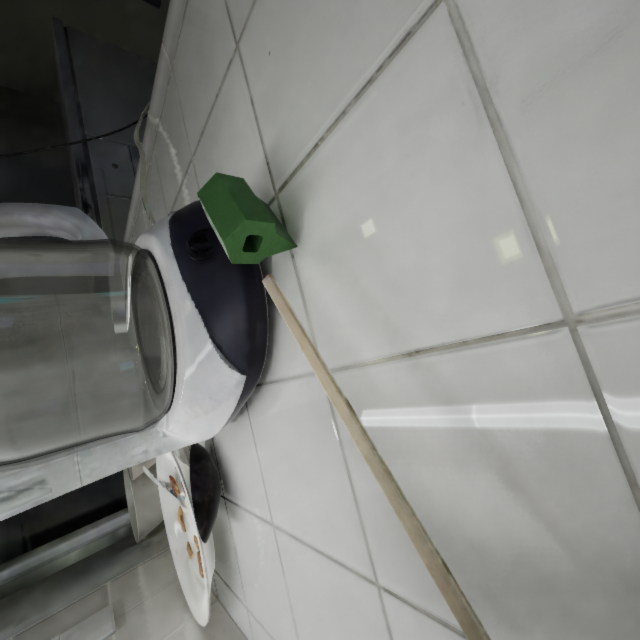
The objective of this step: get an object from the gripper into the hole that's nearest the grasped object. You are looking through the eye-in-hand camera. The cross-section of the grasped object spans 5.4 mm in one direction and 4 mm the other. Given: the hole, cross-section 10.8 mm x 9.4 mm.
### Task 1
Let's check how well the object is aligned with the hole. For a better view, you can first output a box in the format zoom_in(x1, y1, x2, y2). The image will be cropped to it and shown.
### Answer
zoom_in(190, 210, 320, 340)
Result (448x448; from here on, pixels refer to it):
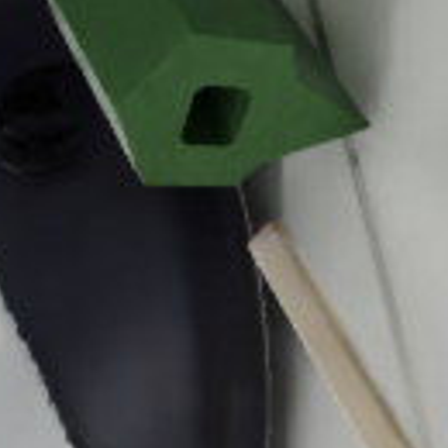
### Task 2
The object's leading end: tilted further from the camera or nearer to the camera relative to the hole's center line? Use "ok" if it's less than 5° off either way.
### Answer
ok
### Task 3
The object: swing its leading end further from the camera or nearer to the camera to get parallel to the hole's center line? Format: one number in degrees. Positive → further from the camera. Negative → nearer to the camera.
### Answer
-0.8
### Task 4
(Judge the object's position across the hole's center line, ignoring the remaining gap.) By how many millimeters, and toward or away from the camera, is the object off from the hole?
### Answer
1.5 mm toward the camera.
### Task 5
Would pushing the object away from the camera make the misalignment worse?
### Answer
No
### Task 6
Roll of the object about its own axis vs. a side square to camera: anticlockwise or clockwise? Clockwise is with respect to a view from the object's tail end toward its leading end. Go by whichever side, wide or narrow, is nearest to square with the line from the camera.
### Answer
anticlockwise
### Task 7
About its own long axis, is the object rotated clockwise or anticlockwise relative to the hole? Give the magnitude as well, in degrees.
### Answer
Can't tell exactly from this view: somewhere between 35.0° clockwise and 6.0° clockwise. A closer look or another angle would help.
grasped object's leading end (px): (267, 237)
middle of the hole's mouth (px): (216, 117)
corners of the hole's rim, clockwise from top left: (197, 84), (255, 89), (233, 147), (177, 144)
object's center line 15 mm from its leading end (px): (314, 316)
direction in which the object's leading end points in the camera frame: [-0.48, -0.75, 0.46]
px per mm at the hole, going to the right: 6.7
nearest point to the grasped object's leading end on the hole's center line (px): (287, 234)
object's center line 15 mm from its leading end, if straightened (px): (315, 316)
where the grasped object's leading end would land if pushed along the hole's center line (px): (197, 119)
